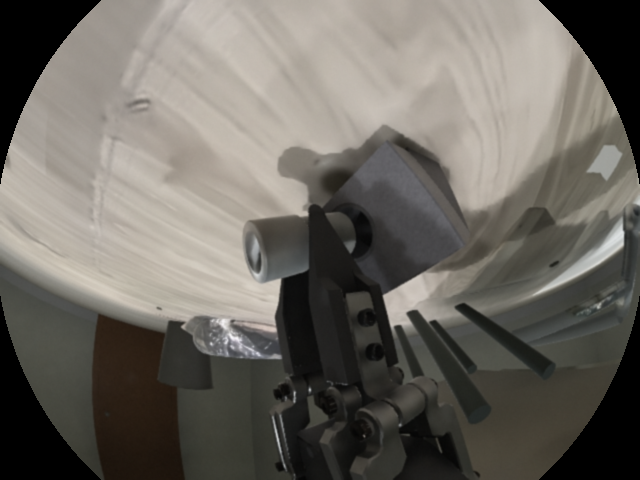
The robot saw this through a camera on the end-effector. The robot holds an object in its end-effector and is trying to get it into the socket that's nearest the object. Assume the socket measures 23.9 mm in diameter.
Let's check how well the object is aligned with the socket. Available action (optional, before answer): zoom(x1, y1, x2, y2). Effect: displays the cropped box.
zoom(230, 120, 400, 290)
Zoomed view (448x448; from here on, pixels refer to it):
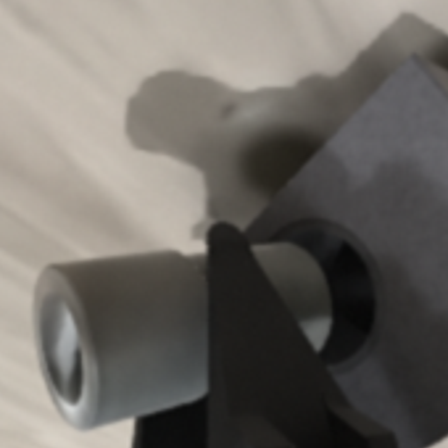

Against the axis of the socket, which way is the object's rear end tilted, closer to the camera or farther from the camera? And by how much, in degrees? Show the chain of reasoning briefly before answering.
If it were straight, the object would be seen about 37° from end-on
It's seen about 48° from end-on
Its rear end leans 48 - 37 = 11° farther from the camera, so its leading end points closer to the camera
=> farther, 11 degrees

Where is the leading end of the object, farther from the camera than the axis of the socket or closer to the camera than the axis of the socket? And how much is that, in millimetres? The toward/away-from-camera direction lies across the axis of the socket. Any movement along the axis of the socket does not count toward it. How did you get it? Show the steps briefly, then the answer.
Leading end at (290, 301), socket at (314, 298)
Gap along the axis ≈ 2.6 mm
Pushed straight in, it lands at (298, 299)
Its miss has a component of 15.7 px farther from the camera
Scale that way ≈ 4.65 px/mm
Offset = 15.7 / 4.65 = 3.4 mm
=> farther, 3.4 mm
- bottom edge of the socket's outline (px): (331, 365)
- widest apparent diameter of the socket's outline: 138 px
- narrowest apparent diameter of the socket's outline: 113 px
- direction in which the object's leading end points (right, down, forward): [0.79, -0.16, 0.59]
